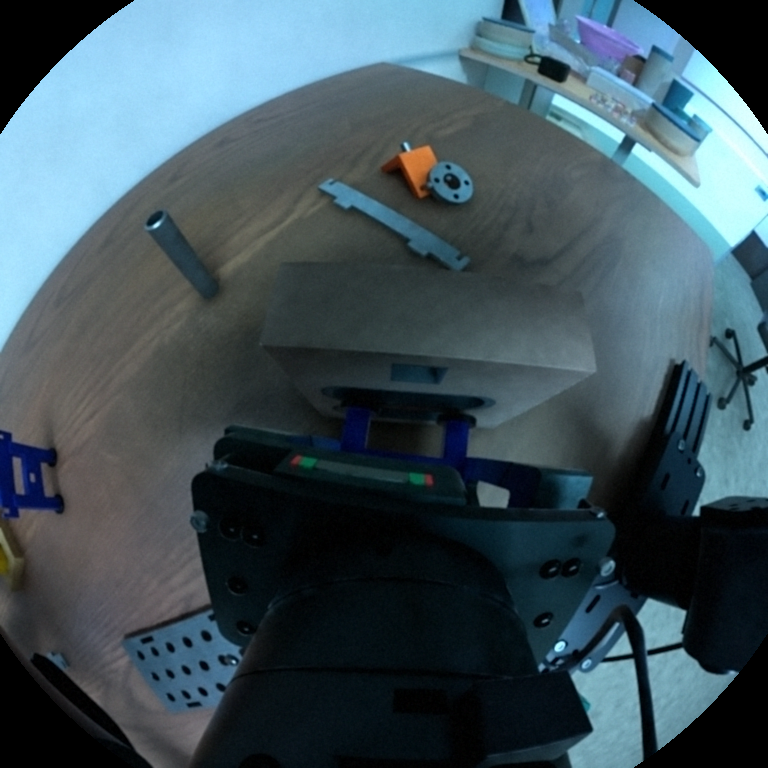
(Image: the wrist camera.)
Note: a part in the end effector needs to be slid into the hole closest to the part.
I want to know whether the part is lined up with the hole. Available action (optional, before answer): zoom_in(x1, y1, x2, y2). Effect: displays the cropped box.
zoom_in(300, 230, 570, 500)
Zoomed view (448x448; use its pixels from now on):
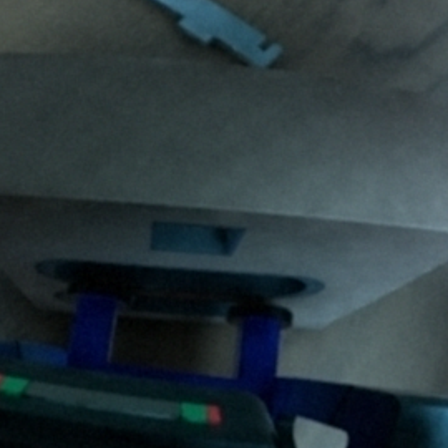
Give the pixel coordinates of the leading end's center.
[180, 301]
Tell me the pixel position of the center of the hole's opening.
[181, 280]
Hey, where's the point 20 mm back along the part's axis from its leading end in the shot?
[172, 363]
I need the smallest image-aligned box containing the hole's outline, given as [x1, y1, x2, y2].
[54, 262, 305, 296]
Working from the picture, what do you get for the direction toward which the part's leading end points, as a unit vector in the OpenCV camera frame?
[0.14, -0.95, 0.29]
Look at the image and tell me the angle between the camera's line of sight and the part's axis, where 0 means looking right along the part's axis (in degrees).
77°
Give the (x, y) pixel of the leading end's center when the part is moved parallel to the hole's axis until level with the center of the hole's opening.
[181, 290]
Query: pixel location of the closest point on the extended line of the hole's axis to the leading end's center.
[180, 292]
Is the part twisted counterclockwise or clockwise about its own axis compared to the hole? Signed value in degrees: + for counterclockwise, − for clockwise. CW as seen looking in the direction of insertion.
0
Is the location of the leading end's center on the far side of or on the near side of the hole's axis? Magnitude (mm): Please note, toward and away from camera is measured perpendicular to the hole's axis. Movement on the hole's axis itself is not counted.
far side, 12.3 mm
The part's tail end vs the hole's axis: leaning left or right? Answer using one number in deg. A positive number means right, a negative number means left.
-4
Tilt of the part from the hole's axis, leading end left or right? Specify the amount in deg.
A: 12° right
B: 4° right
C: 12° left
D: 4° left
B
